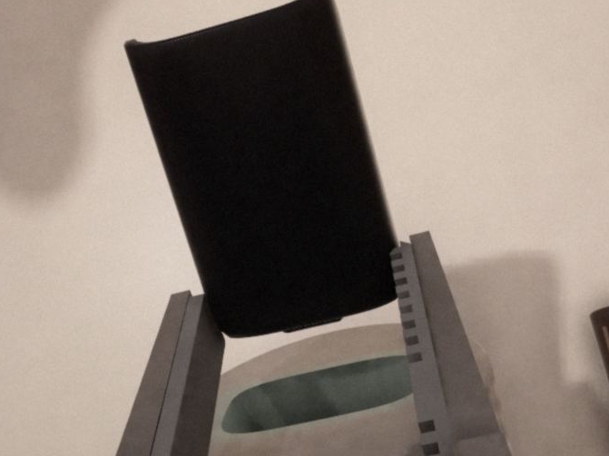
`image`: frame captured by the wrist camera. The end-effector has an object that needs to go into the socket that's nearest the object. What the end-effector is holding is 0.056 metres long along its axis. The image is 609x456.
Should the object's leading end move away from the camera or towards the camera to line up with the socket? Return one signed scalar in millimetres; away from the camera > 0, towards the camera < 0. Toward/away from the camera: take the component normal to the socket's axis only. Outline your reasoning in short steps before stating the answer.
Leading end at (316, 315), socket at (321, 392)
Gap along the axis ≈ 16.1 mm
Pushed straight in, it lands at (338, 393)
Its miss has a component of 5.6 px towards the camera
Scale that way ≈ 2.15 px/mm
Offset = 5.6 / 2.15 = 2.6 mm
So: 2.6

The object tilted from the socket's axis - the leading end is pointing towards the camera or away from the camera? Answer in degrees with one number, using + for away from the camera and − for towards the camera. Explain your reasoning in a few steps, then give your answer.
If it were straight, the object would be seen about 72° from end-on
It's seen about 71° from end-on
Its tail end leans 72 - 71 = 1° towards the camera, so its leading end points away from the camera
So: 1

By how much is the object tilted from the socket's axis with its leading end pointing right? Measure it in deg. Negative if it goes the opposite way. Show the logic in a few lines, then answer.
Leading end at (316, 315)
50 mm back along its center line: (238, 47)
If it were straight, that would be at (239, 47)
The difference has a component of 1.3 px left
At about 5.87 px/mm, that's 1.3 / 5.87 = 0.2 mm
Its tail end leans asin(0.2 / 50) = 0° that way
So: 0
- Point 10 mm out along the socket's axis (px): (307, 345)
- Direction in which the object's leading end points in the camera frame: [0.27, 0.93, 0.24]
